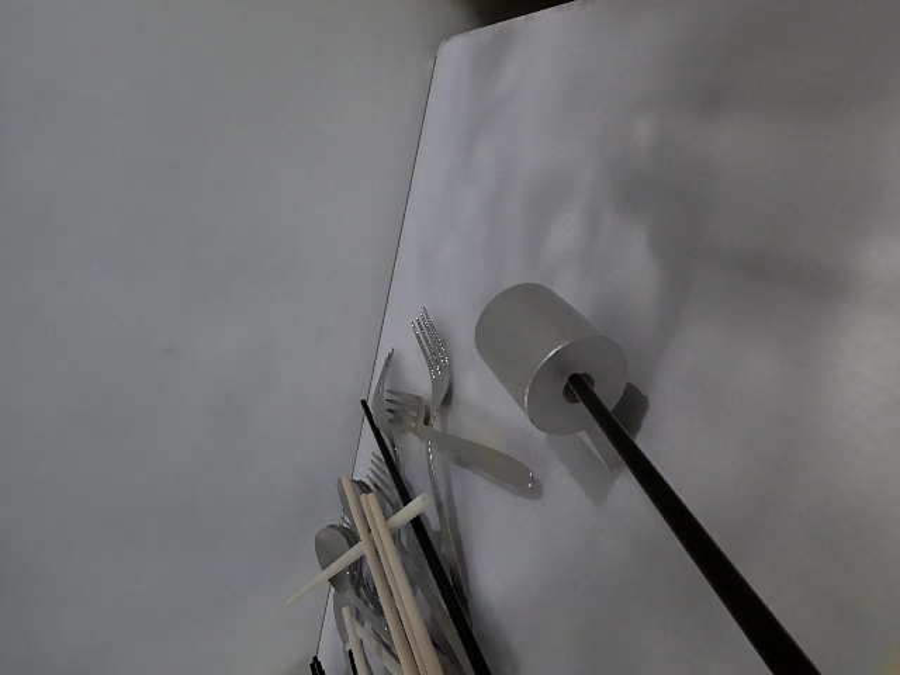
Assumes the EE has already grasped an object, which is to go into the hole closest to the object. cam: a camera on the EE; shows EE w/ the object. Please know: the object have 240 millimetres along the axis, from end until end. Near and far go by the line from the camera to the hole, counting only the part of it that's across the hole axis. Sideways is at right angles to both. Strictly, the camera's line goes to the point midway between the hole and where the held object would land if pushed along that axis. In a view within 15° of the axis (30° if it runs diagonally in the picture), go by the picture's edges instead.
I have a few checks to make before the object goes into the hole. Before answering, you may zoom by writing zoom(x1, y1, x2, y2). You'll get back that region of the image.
zoom(520, 290, 670, 440)
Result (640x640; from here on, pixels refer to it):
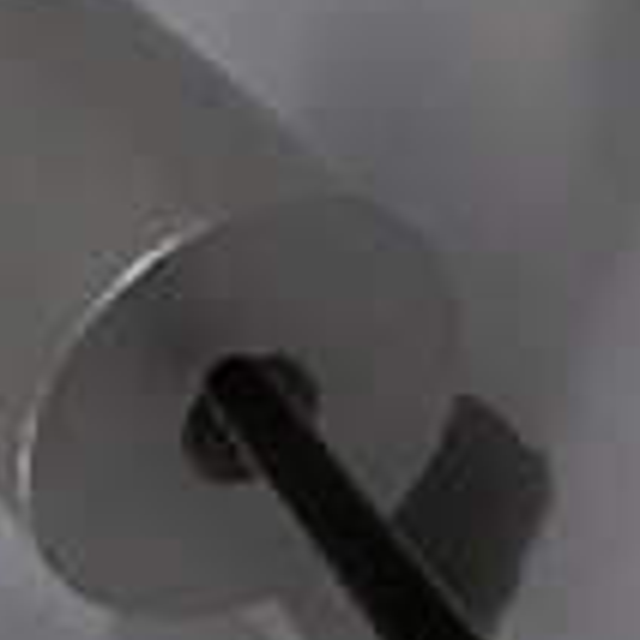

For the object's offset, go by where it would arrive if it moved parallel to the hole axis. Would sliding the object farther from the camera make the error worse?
No

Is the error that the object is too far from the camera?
No

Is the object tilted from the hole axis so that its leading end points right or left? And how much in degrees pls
Right, 4.7 degrees

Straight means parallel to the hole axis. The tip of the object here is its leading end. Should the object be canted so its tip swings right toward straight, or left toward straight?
Left

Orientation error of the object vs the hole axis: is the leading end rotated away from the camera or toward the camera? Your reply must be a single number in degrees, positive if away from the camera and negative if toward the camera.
7.3

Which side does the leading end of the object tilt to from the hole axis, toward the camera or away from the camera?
Away

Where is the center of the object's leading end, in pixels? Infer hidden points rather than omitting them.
[229, 377]

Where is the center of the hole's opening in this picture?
[251, 419]

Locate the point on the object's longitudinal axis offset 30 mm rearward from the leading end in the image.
[421, 629]

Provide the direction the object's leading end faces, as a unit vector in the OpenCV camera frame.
[-0.19, -0.43, 0.88]

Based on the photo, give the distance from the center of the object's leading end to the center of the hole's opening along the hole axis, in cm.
0.27 cm

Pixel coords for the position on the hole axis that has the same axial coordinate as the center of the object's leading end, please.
[270, 439]

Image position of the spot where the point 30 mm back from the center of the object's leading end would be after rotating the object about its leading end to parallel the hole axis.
[486, 634]

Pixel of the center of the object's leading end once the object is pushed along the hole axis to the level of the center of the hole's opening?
[210, 358]

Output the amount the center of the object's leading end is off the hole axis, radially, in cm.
0.72 cm
